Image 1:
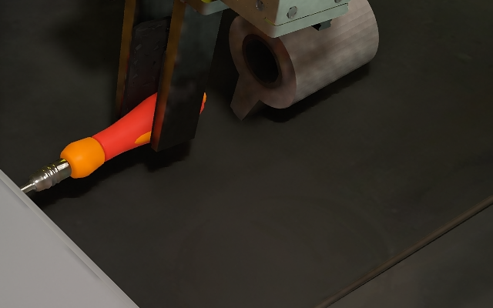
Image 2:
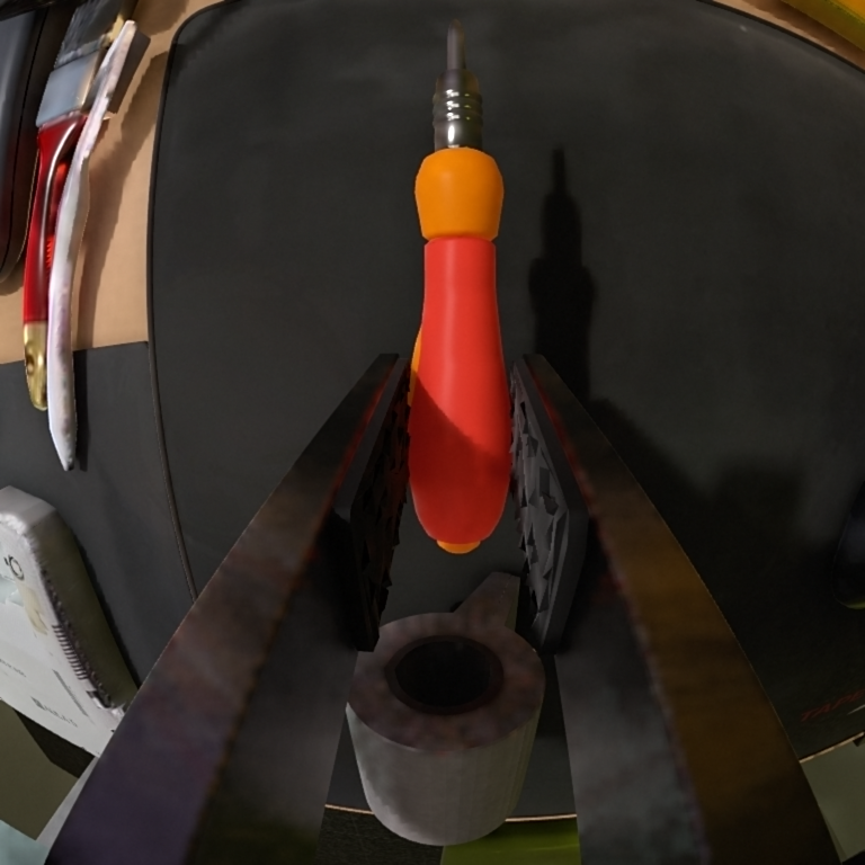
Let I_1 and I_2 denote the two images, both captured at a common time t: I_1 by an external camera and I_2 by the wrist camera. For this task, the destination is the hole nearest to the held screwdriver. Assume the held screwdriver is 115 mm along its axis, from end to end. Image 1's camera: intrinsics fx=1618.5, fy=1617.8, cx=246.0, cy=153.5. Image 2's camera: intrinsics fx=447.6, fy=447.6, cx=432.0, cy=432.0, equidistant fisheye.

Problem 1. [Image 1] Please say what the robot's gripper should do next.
Shift the held screwdriver 0.0042 m towards the camera. Then slide it straight in.
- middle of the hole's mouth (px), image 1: (262, 61)
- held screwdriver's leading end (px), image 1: (202, 92)
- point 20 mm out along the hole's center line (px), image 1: (230, 78)
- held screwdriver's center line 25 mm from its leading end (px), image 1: (161, 114)
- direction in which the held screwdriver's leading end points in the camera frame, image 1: [0.76, -0.44, 0.48]
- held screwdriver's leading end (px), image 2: (458, 548)
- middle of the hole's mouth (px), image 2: (443, 671)
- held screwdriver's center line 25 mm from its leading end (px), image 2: (460, 436)
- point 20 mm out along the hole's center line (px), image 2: (443, 610)
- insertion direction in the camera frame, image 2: [0.01, 0.97, 0.26]
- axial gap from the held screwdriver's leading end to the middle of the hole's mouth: 0.0348 m
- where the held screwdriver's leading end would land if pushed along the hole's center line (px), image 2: (456, 664)
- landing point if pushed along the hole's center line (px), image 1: (257, 63)
